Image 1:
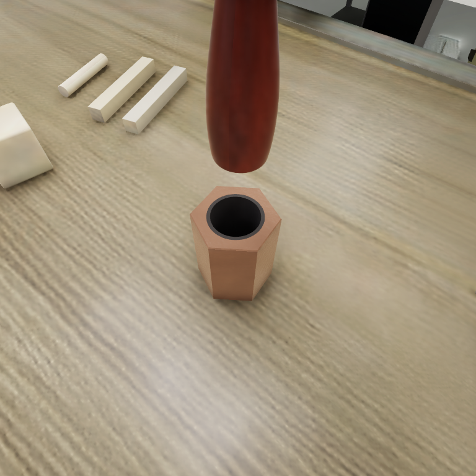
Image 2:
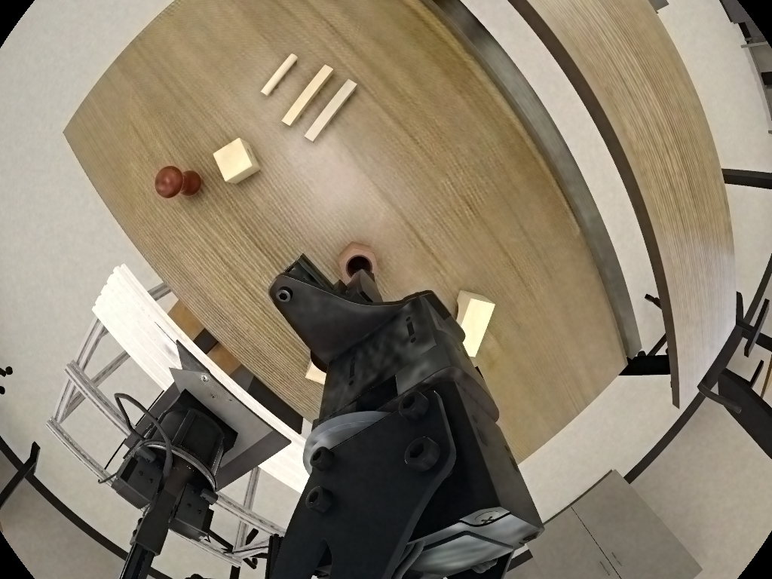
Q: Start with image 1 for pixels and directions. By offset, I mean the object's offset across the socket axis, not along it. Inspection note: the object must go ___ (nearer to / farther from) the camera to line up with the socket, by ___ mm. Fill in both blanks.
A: Farther from, 3 mm
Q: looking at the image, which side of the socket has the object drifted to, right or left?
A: right
